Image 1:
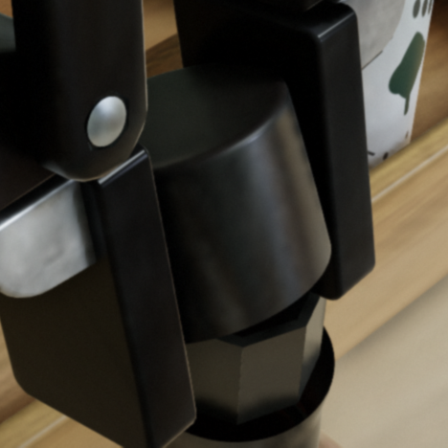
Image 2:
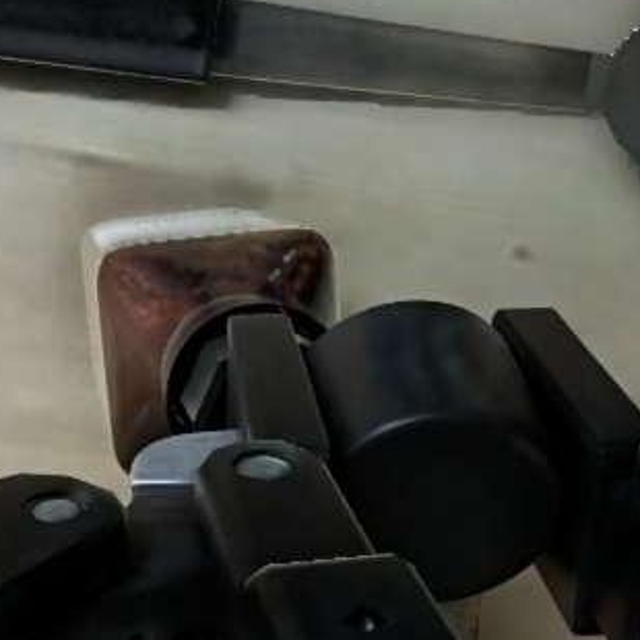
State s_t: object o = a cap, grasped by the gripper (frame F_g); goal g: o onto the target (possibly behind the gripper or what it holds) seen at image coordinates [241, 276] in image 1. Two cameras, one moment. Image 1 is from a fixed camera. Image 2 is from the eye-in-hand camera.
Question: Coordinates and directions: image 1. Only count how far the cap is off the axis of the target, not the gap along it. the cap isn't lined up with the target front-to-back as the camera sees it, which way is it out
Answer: forward, toward the camera
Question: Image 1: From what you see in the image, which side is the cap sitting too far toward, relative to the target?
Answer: The left
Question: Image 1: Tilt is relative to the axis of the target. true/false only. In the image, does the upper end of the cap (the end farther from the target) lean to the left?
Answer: true
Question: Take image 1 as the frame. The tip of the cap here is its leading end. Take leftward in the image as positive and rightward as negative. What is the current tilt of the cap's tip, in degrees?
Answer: -20°
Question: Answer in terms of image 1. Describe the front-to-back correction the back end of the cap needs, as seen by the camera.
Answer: Leaning toward the camera
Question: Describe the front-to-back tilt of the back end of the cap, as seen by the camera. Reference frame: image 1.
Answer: Leaning away from the camera
